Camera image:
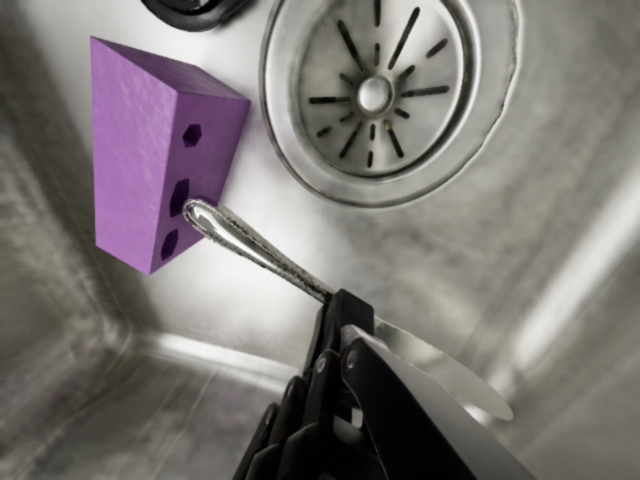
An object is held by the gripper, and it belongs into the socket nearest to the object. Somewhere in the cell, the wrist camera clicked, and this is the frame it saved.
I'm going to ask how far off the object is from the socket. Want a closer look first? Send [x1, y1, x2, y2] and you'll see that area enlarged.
[110, 120, 310, 320]
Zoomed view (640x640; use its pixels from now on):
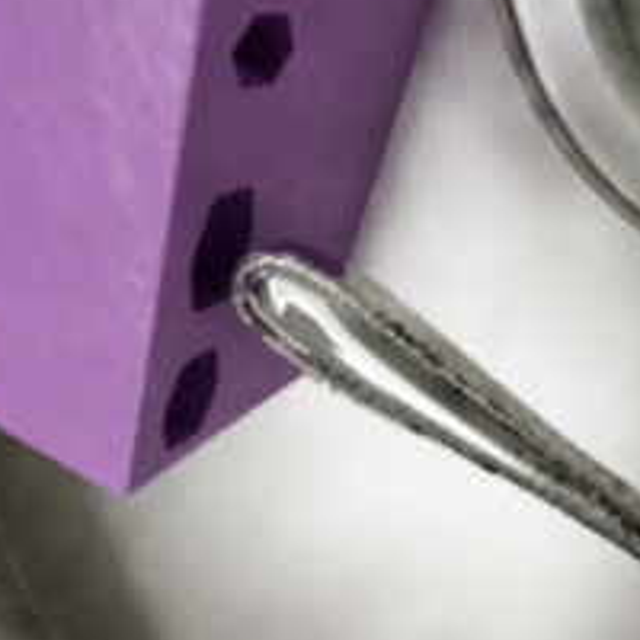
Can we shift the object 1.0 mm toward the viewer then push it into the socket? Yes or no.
No. Swing the object's back end 3° toward the viewer, pivoting on its leading end. Then make that move, and push it straight in.
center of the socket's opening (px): [222, 251]
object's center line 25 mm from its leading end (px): [379, 354]
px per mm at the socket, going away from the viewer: 3.5
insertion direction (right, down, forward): [-0.85, -0.53, -0.06]
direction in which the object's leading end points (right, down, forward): [-0.82, -0.56, -0.11]
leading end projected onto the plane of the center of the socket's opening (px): [224, 254]
